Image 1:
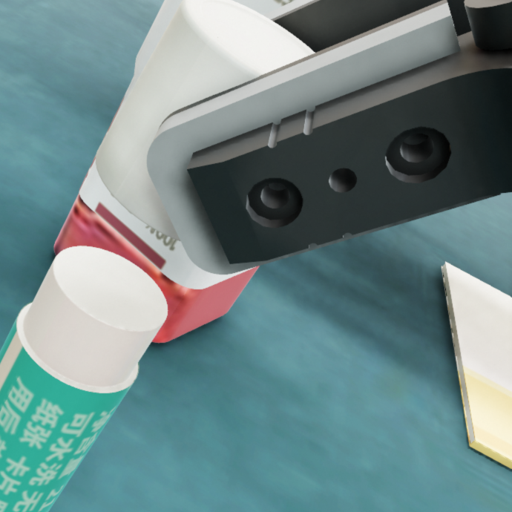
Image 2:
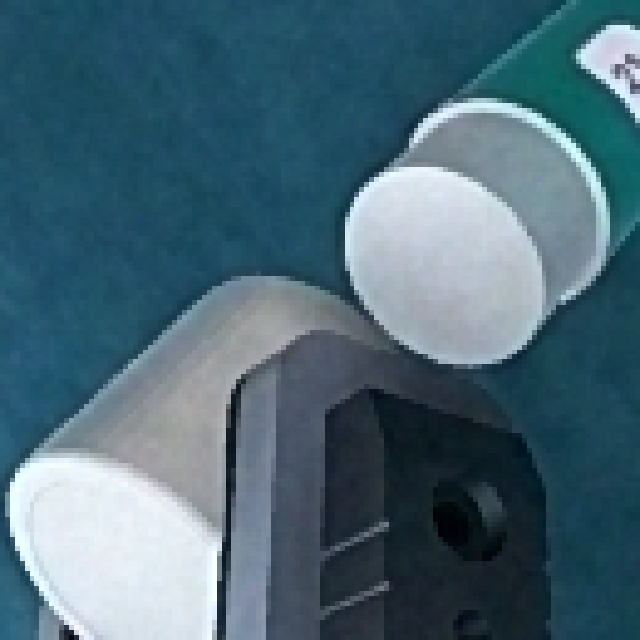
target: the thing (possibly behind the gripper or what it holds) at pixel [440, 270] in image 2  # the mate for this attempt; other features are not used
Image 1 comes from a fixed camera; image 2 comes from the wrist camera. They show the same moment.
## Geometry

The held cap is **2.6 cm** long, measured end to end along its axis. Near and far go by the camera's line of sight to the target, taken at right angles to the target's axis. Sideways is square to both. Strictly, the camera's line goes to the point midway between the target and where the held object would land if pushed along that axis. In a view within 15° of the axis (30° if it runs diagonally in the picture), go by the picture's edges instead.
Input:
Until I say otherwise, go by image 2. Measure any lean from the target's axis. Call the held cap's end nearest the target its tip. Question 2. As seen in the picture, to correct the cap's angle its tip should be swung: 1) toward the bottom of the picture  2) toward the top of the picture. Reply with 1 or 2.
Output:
1
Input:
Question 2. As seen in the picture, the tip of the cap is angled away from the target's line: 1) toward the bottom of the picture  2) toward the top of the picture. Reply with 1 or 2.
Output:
2
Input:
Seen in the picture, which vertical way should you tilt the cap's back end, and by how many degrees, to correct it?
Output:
Up, 3°
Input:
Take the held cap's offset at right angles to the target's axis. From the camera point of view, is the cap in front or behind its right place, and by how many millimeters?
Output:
Behind, 2.9 mm
